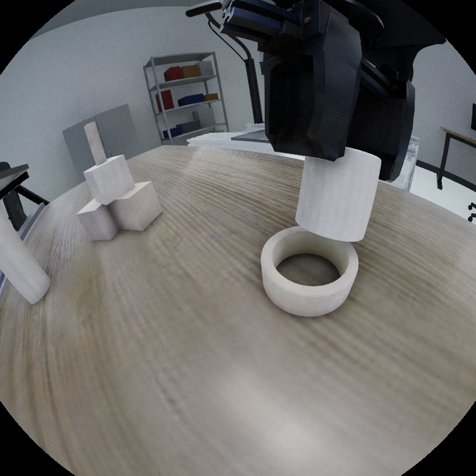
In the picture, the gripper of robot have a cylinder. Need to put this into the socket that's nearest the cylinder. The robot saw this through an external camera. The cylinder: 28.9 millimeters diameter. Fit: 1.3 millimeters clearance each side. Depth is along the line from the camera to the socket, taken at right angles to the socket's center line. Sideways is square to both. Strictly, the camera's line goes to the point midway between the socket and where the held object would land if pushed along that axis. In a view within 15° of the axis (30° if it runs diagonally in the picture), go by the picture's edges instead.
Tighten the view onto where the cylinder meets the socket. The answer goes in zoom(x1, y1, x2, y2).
zoom(170, 110, 410, 350)
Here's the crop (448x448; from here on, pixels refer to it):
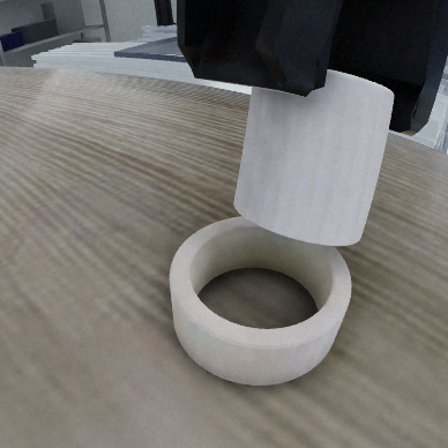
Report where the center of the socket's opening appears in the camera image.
(262, 268)
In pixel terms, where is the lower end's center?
(298, 217)
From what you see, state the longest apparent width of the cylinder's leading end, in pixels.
132 px
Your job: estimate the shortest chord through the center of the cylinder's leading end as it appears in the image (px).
39 px
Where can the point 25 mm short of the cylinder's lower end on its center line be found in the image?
(321, 100)
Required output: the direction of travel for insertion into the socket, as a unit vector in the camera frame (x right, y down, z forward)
[0.15, 0.78, 0.61]
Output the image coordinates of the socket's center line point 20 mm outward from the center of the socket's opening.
(270, 189)
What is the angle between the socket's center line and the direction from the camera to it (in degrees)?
47°
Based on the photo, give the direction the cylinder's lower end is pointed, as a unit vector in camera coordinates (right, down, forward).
[-0.08, 0.91, 0.41]
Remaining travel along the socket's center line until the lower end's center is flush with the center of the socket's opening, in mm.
10 mm
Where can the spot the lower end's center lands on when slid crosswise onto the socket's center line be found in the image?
(266, 233)
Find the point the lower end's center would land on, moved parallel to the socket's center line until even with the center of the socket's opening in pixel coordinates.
(292, 251)
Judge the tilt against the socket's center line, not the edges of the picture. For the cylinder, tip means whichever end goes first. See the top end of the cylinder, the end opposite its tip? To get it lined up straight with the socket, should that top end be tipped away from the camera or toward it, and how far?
Toward the camera, 18 degrees.
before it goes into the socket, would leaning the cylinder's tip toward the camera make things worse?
yes
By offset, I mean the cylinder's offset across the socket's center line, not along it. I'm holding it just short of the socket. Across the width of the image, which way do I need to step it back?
To the left.
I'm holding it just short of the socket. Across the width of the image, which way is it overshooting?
To the right.
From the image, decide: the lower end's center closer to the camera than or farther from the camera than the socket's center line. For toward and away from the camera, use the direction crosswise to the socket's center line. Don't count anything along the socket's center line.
farther
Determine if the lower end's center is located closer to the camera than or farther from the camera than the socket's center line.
farther
